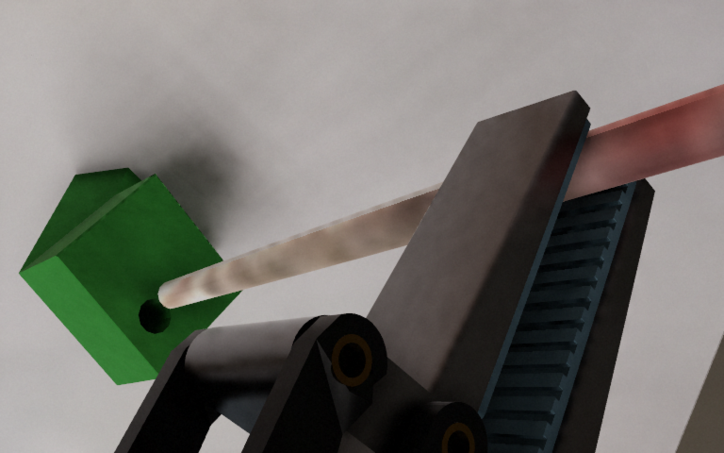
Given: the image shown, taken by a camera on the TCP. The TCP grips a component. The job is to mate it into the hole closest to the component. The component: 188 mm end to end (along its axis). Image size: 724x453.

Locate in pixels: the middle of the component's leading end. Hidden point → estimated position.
(170, 295)

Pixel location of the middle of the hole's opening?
(154, 316)

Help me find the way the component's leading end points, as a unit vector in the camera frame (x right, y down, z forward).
[-0.67, 0.22, 0.71]

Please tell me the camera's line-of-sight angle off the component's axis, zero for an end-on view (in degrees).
31°

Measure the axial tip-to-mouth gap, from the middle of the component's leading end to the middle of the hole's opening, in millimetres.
5.8 mm

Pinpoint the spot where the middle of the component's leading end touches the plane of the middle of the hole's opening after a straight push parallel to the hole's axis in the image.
(161, 297)

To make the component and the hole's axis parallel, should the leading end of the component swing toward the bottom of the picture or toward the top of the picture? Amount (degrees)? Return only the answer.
0°

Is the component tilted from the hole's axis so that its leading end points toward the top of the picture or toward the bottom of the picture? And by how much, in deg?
0°

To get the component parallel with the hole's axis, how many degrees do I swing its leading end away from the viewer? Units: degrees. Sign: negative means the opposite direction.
1

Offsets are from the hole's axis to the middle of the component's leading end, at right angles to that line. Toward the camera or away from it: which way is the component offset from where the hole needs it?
Away

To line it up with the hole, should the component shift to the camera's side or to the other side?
the camera's side
